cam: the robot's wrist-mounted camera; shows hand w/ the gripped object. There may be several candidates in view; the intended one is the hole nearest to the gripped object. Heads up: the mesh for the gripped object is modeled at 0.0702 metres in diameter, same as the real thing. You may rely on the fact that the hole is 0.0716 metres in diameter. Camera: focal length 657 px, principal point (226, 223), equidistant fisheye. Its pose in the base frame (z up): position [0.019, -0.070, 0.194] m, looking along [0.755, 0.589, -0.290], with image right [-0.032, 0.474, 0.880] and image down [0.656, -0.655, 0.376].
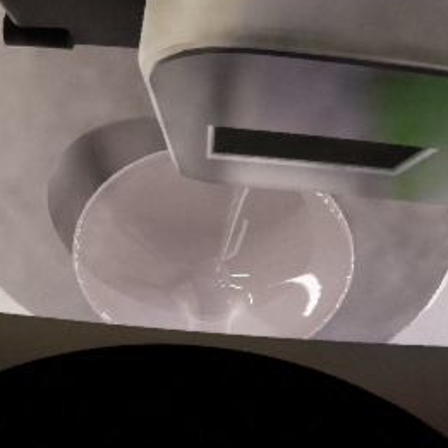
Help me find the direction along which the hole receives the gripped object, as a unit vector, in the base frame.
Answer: [0.07, 0.95, -0.32]
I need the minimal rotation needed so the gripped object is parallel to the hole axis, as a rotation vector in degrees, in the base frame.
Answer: [8, 2, 8]
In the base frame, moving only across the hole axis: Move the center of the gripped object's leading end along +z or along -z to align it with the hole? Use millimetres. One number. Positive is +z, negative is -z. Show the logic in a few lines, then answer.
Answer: Move right ≈ -11.4 mm, along [0.18, 0.30, 0.94]
Move farther from the camera ≈ 1.3 mm, along [0.98, -0.12, -0.15]
z: -11.4 × 0.94 + 1.3 × -0.15 = -10.9 mm
So: -10.9
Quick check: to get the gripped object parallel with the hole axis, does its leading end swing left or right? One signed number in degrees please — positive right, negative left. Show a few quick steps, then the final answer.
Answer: Leading end at (213, 263)
10 mm back along its center line: (211, 290)
If it were straight, that would be at (205, 293)
The difference has a component of 4.7 px right
At about 4.16 px/mm, that's 4.7 / 4.16 = 1.1 mm
Its rear end leans asin(1.1 / 10) = 6° that way, so its leading end points left
So: 6
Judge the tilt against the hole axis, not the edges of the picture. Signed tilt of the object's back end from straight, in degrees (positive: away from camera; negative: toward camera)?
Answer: -9°
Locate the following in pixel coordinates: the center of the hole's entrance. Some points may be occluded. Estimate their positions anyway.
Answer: (176, 229)
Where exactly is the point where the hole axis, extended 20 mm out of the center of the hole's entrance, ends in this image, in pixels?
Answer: (158, 288)
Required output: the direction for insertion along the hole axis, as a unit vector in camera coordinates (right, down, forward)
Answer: [0.17, -0.69, 0.70]
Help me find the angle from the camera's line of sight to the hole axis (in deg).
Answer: 47 degrees
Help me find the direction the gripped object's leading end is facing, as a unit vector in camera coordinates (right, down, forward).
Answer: [0.02, -0.60, 0.80]
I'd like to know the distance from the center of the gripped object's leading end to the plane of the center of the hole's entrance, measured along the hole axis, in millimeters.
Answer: 8.8 mm
